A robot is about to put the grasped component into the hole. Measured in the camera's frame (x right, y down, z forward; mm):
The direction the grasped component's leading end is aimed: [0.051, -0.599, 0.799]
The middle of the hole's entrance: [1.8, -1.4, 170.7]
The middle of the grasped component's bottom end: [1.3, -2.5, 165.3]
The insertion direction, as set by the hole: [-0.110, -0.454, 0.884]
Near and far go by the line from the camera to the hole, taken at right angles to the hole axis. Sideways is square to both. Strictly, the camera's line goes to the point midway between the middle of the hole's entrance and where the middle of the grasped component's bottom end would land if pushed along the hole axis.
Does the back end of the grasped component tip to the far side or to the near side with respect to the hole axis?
Far side

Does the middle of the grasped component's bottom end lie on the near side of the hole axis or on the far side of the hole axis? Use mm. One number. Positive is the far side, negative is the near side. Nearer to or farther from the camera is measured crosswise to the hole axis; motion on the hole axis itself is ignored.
-3.5

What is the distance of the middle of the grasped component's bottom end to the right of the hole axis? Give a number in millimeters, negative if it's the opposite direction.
-0.1

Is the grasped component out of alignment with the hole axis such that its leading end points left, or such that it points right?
Right
